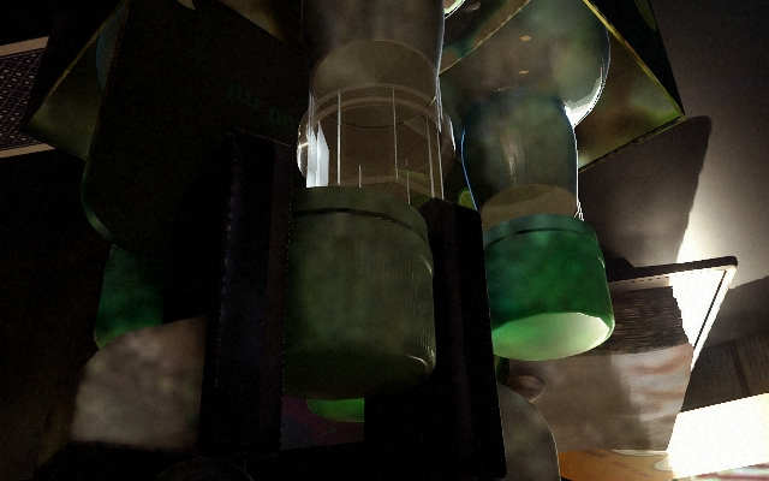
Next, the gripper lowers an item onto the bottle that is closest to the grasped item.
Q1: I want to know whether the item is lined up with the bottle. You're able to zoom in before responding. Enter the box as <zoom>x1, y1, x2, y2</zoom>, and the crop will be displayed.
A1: <zoom>160, 70, 550, 460</zoom>
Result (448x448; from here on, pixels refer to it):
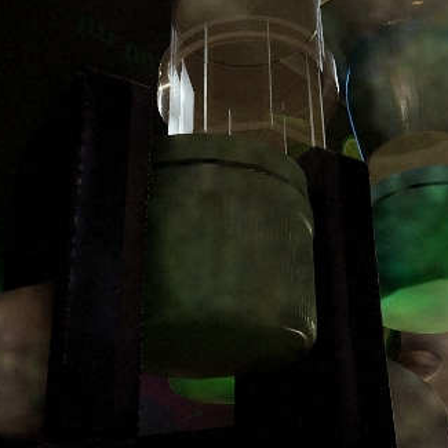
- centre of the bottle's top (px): (249, 168)
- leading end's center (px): (201, 187)
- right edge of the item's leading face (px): (306, 185)
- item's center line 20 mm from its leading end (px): (201, 351)
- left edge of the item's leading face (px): (95, 188)
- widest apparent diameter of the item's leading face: 212 px
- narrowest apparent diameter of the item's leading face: 99 px
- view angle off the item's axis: 62.0°
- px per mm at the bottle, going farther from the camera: 4.4
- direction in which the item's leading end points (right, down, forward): [-0.03, -0.89, 0.46]
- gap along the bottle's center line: 0.49 cm
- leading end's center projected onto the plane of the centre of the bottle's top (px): (202, 153)
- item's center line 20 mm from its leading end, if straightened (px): (199, 346)
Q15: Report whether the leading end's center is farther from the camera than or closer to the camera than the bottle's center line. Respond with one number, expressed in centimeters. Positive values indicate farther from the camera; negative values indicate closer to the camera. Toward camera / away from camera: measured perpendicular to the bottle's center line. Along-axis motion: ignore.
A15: -0.35
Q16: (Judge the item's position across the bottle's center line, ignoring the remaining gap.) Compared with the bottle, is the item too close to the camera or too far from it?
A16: Too close
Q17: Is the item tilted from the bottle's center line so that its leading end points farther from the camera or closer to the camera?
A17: closer
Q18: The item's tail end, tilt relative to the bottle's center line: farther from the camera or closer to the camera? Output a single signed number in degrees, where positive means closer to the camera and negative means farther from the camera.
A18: -4.0
